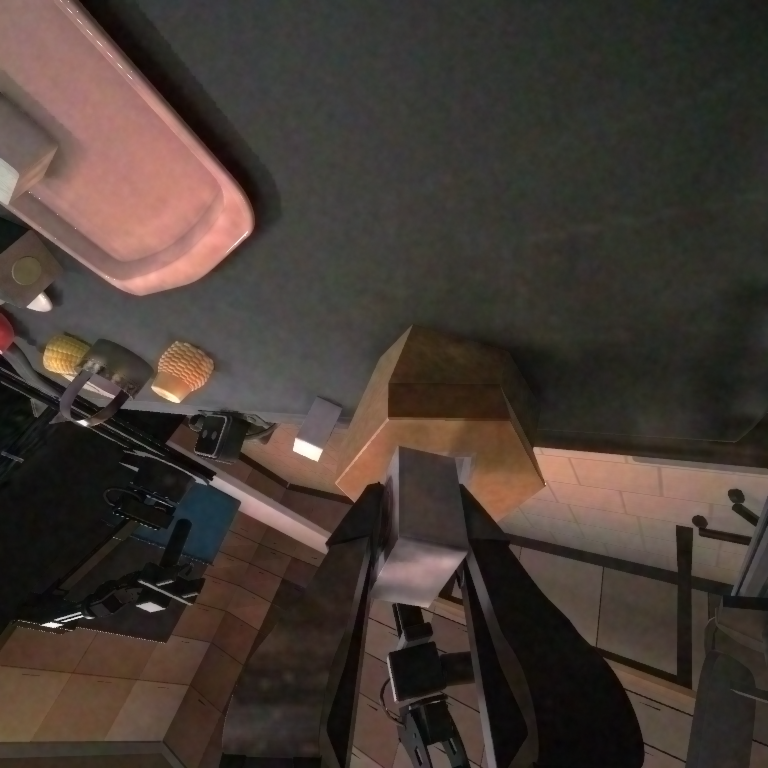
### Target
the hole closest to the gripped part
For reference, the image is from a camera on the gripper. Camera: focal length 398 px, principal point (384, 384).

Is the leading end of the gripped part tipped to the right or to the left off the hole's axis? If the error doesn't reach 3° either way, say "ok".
ok
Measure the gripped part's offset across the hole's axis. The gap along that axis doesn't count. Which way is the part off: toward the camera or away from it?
Toward the camera, 23.5 mm.
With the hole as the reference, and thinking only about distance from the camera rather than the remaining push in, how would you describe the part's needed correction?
Further from the camera
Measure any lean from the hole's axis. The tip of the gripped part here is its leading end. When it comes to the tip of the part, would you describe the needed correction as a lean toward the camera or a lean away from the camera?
Toward
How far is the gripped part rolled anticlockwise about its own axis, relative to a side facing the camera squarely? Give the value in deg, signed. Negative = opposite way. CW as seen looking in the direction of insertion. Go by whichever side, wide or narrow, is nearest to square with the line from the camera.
-19
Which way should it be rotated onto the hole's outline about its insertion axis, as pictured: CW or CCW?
CCW
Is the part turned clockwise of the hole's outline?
Yes.
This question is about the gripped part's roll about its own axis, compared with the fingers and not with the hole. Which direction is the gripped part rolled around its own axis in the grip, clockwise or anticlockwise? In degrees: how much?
Clockwise, 17°
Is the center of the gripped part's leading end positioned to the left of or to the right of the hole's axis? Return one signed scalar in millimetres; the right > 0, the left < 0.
-11.9
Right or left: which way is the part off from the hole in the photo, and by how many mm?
Left, 11.9 mm
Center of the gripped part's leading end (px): (410, 482)
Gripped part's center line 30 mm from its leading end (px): (413, 556)
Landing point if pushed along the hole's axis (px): (409, 451)
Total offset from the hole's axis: 26.3 mm
